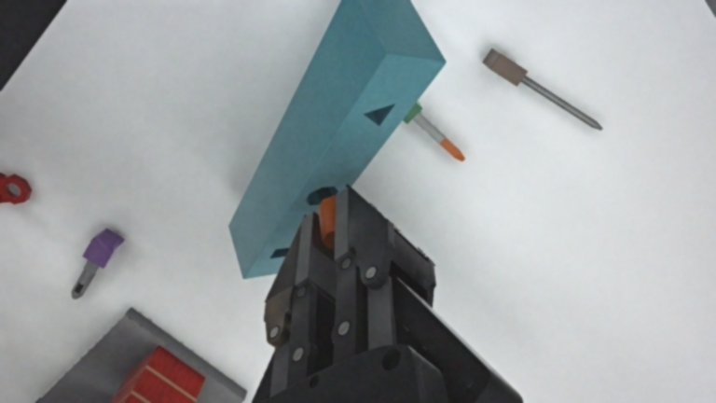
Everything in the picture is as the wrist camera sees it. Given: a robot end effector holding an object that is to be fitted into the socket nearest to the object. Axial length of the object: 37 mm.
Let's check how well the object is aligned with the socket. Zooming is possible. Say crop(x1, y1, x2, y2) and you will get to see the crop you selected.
crop(280, 150, 380, 250)
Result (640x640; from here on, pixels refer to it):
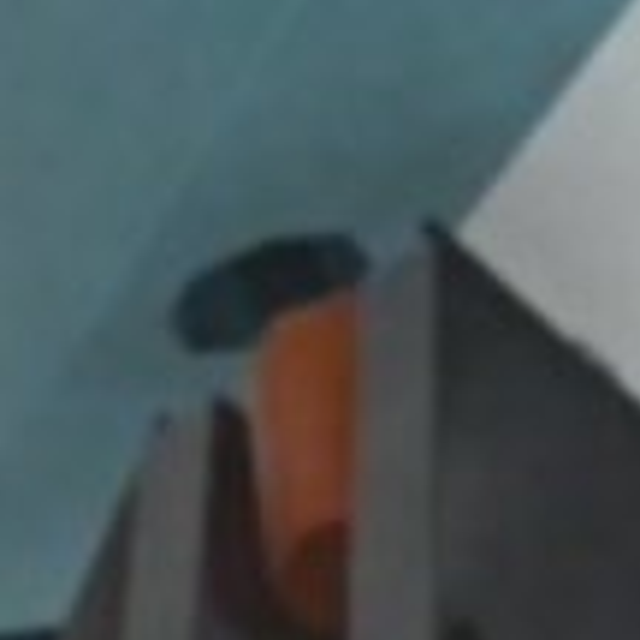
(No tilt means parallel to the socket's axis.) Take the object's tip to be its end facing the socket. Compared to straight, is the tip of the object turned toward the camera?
No
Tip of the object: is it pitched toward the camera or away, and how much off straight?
Away, 19°
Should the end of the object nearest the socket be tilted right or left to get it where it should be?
left
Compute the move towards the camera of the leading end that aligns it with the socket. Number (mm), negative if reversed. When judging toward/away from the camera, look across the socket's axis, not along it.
-9.5
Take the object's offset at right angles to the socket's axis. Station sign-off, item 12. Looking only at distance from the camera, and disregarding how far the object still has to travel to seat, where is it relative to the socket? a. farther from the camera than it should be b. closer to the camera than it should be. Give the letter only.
b
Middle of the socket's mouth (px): (268, 294)
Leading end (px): (345, 359)
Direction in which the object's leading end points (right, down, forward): [-0.14, -0.71, 0.69]
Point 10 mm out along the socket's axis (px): (315, 421)
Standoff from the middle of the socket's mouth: 11.1 mm
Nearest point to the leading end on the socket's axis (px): (320, 434)
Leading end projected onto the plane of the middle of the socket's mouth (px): (289, 215)
